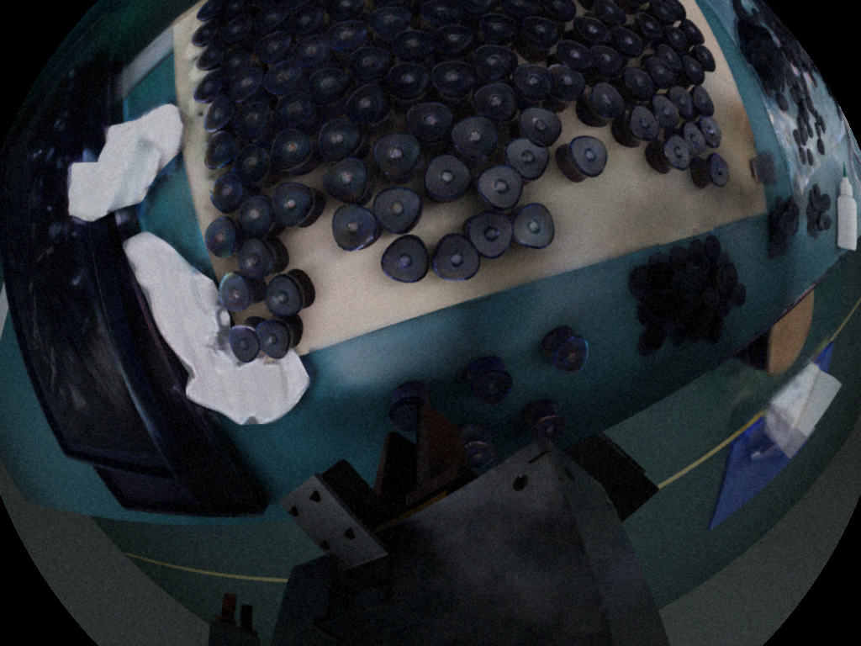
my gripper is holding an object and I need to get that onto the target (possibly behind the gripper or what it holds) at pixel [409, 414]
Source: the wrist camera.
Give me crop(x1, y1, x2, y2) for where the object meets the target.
crop(350, 360, 450, 460)
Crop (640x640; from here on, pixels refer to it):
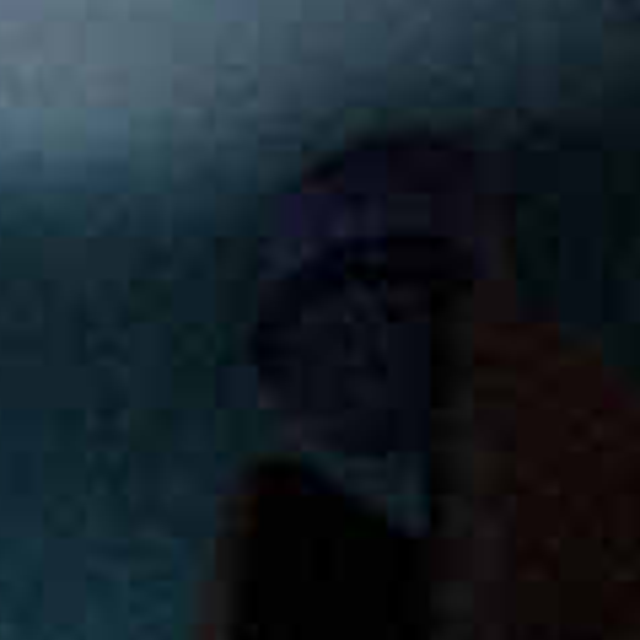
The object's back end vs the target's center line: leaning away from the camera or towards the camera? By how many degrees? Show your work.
If it were straight, the object would be seen about 34° from end-on
It's seen about 40° from end-on
Its back end leans 40 - 34 = 6° away from the camera, so its leading end points towards the camera
Answer: 6° away
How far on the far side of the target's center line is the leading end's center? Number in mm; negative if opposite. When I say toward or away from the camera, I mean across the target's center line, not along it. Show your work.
Leading end at (382, 374), target at (383, 350)
Gap along the axis ≈ 4.7 mm
Pushed straight on, it lands at (384, 346)
Its miss has a component of 3.9 px towards the camera
Scale that way ≈ 9.29 px/mm
Offset = 3.9 / 9.29 = 0.4 mm
Answer: -0.4
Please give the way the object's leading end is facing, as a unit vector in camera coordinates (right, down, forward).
[0.01, -0.38, 0.92]
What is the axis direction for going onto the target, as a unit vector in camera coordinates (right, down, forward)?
[-0.01, -0.28, 0.96]
